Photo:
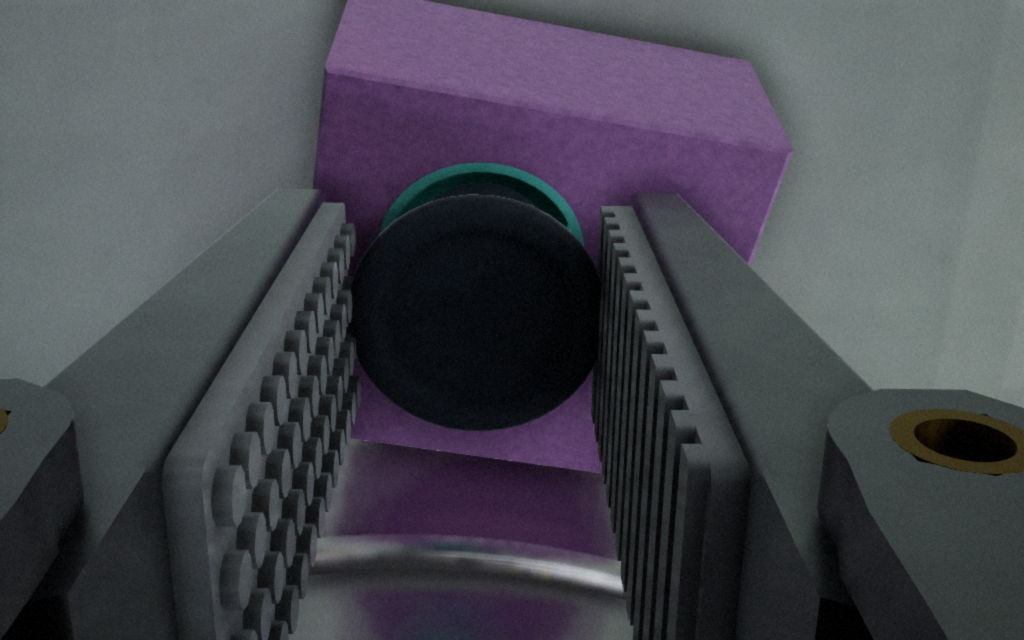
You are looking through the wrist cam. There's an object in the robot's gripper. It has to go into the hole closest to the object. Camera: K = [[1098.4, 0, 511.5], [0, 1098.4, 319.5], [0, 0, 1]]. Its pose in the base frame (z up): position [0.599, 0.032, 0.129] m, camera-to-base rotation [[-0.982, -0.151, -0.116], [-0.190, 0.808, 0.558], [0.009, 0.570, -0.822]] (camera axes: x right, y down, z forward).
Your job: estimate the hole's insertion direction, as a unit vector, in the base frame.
[0.00, 0.00, -1.00]
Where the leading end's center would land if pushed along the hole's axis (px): (481, 243)
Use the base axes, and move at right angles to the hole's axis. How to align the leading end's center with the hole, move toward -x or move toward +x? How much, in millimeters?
-x, 0.3 mm
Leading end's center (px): (481, 252)
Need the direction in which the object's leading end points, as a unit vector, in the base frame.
[-0.03, 0.13, -0.99]
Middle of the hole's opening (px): (481, 255)
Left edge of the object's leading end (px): (405, 249)
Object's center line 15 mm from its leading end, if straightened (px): (478, 332)
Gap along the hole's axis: 2.0 mm
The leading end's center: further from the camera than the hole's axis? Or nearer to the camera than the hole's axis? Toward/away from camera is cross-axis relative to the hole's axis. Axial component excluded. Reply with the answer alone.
Nearer
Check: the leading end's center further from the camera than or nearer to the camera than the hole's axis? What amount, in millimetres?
Nearer, 1.6 mm
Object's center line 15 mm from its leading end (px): (477, 314)
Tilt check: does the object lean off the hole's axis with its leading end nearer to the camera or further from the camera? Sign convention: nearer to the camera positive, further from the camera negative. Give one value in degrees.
-8
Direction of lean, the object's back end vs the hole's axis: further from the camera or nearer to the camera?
Nearer
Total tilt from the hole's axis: 8°
